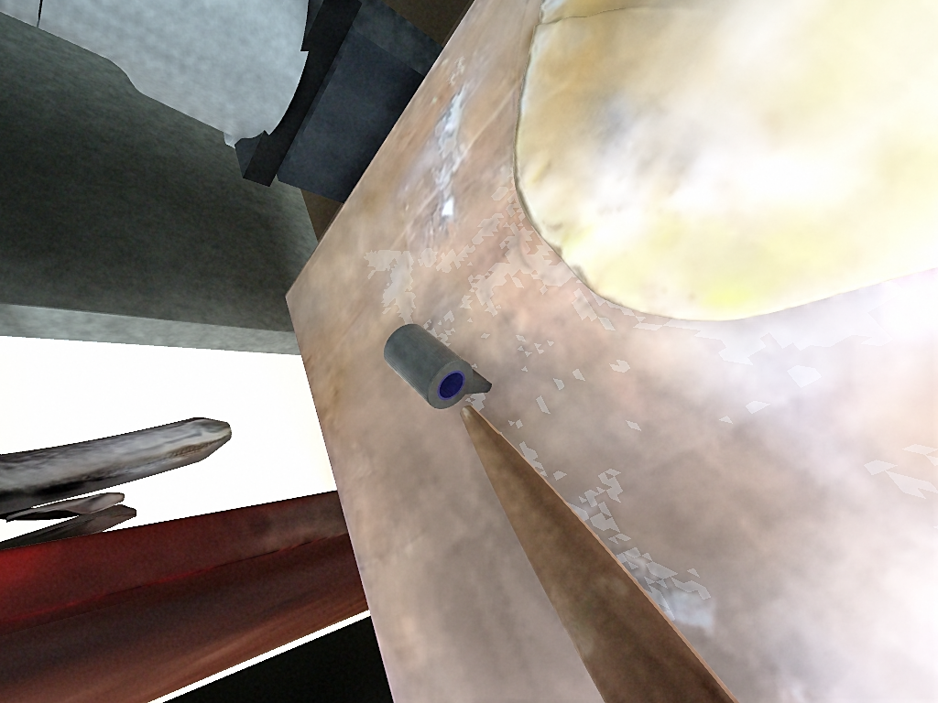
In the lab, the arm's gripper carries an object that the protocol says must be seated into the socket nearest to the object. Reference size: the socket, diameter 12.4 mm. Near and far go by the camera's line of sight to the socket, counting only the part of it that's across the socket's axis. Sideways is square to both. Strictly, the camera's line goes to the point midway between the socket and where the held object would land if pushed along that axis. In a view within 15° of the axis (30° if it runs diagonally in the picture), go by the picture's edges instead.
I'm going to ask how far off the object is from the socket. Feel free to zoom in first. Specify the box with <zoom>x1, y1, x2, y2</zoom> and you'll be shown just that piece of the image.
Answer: <zoom>400, 330, 530, 460</zoom>
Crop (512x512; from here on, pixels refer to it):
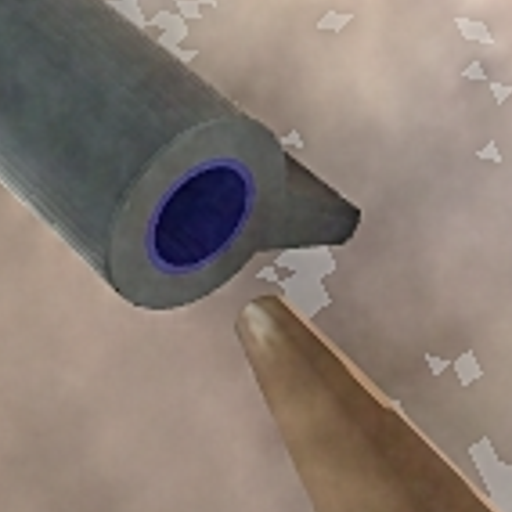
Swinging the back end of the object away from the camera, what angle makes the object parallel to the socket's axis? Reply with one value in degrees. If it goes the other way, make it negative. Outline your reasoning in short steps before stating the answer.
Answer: If it were straight, the object would be seen about 55° from end-on
It's seen about 51° from end-on
Its back end leans 55 - 51 = 4° toward the camera, so its leading end points away from the camera
Final answer: +4
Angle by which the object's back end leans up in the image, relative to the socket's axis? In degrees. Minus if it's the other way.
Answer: -11
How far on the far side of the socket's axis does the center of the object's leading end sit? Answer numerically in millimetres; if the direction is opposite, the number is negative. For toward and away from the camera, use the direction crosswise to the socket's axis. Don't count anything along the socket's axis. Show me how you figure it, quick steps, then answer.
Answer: Leading end at [257, 310], socket at [201, 216]
Gap along the axis ≈ 12.1 mm
Pushed straight in, it lands at [189, 249]
Its miss has a component of 12.6 px away from the camera
Scale that way ≈ 5.7 px/mm
Offset = 12.6 / 5.7 = 2.2 mm
Final answer: +2.2
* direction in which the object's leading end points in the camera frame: [-0.45, -0.55, 0.70]
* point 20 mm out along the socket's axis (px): [319, 318]
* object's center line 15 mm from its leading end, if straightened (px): [351, 393]
